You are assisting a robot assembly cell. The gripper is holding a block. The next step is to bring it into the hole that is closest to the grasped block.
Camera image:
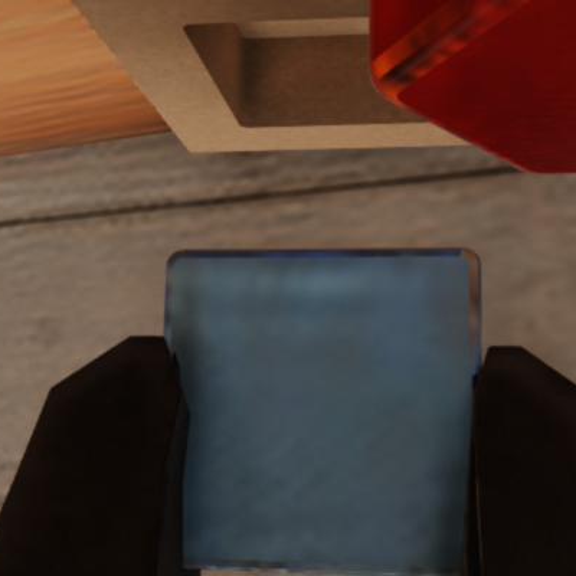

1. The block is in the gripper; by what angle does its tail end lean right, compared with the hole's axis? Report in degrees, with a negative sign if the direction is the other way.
-1
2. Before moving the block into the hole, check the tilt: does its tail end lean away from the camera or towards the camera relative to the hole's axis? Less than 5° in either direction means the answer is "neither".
neither
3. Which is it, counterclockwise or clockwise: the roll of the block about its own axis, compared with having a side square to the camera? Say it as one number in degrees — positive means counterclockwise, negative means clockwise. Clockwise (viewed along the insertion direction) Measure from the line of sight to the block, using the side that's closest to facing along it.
8
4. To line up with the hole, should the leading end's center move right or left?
right
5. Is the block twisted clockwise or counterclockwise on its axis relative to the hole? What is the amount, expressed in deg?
2° counterclockwise
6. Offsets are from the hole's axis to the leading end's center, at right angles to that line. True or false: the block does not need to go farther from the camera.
False
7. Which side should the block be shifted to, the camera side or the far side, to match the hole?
The far side, 12 mm.
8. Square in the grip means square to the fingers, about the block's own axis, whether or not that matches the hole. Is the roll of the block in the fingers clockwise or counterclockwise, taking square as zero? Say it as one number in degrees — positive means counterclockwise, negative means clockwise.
6
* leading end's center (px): (340, 272)
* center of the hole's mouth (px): (356, 78)
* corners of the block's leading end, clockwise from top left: (164, 247), (480, 245), (481, 292), (235, 292)
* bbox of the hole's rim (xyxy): [180, 11, 510, 128]
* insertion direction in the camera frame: [0.01, -0.98, 0.17]
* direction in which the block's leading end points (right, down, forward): [0.02, -0.99, 0.15]
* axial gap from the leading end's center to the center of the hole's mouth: 2.6 cm
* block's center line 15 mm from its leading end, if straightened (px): (339, 415)
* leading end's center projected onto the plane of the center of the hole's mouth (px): (341, 37)
